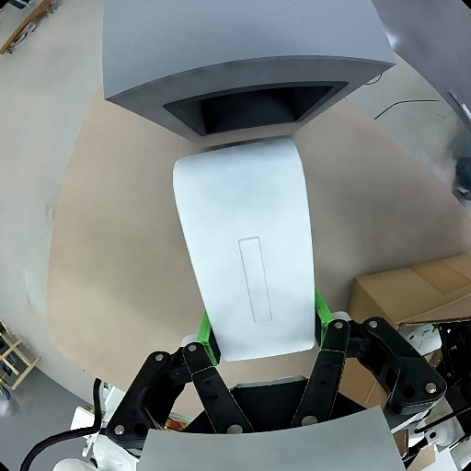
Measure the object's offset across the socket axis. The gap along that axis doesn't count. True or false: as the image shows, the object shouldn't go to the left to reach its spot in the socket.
True

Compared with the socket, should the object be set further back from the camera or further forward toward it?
Further forward

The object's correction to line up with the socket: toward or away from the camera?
Toward
